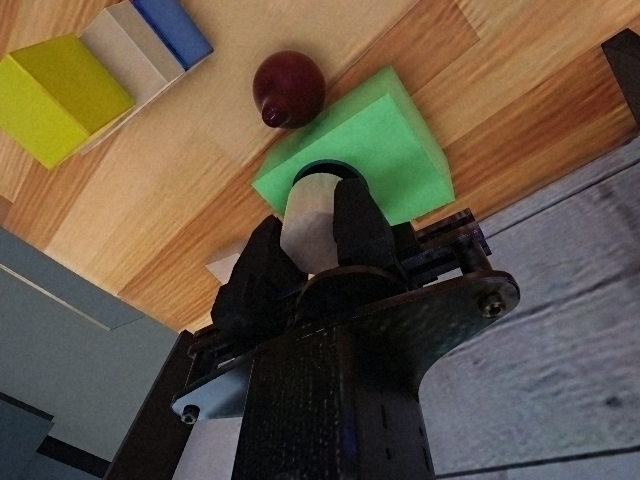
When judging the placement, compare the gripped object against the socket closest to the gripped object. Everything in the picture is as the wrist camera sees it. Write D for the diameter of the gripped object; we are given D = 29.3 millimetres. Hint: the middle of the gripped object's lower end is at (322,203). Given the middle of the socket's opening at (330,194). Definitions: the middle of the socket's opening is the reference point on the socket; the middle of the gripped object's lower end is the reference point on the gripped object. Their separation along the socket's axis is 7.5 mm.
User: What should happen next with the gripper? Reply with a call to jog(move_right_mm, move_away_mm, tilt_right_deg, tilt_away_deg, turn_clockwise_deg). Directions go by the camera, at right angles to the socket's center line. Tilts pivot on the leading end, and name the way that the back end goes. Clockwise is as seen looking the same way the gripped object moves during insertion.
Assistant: jog(2.5, -0.4, -6, 5, 0)
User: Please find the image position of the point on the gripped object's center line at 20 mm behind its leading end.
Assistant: (320,230)
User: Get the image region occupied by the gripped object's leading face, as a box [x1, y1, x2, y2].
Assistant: [288, 172, 356, 231]
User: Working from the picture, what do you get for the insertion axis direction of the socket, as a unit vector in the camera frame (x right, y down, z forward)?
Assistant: [0.16, -0.64, 0.75]
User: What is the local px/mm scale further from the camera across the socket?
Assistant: 1.9
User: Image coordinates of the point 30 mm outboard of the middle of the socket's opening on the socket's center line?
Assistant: (319,237)
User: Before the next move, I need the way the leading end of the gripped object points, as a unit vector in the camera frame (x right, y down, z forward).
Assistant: [0.03, -0.59, 0.80]
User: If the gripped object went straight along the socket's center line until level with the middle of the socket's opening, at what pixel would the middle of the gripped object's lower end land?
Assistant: (324,193)
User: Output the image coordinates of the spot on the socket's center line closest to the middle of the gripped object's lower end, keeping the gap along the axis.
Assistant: (327,204)
